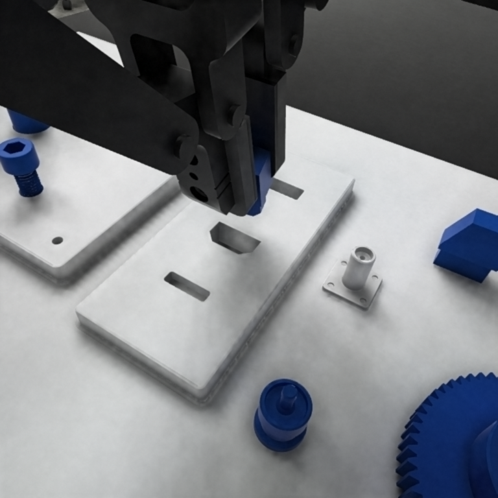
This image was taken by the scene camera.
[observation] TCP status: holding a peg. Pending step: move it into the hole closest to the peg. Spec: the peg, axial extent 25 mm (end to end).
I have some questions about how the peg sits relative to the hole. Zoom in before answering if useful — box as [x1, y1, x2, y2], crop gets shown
[180, 150, 290, 260]
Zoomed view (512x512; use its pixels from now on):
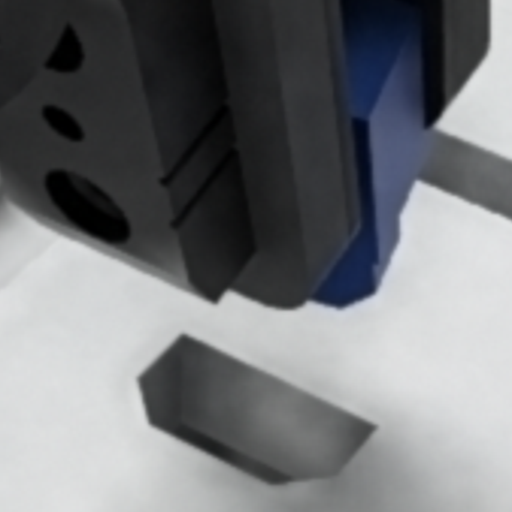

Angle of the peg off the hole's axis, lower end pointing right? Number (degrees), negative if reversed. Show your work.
Lower end at (283, 250)
10 mm back along its center line: (272, 167)
If it were straight, that would be at (290, 148)
The difference has a component of 17.0 px left
At about 13.56 px/mm, that's 17.0 / 13.56 = 1.3 mm
Its rear end leans asin(1.3 / 10) = 7° that way, so its lower end points right
So: 7

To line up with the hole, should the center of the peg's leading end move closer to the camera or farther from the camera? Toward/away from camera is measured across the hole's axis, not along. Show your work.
Lower end at (283, 250), hole at (244, 415)
Gap along the axis ≈ 10.8 mm
Pushed straight in, it lands at (277, 348)
Its miss has a component of 68.1 px farther from the camera
Scale that way ≈ 8.76 px/mm
Offset = 68.1 / 8.76 = 7.8 mm
So: Closer

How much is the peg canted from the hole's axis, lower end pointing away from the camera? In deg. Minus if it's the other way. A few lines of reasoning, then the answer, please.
Lower end at (283, 250)
10 mm back along its center line: (272, 167)
If it were straight, that would be at (290, 148)
The difference has a component of 16.7 px closer to the camera
At about 8.51 px/mm, that's 16.7 / 8.51 = 2.0 mm
Its rear end leans asin(2.0 / 10) = 12° that way, so its lower end points farther from the camera
So: 12

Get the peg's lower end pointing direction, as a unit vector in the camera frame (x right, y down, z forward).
[0.07, 0.52, 0.85]

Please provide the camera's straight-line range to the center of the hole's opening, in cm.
15.7 cm

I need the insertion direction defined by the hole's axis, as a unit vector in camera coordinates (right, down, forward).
[-0.06, 0.68, 0.73]
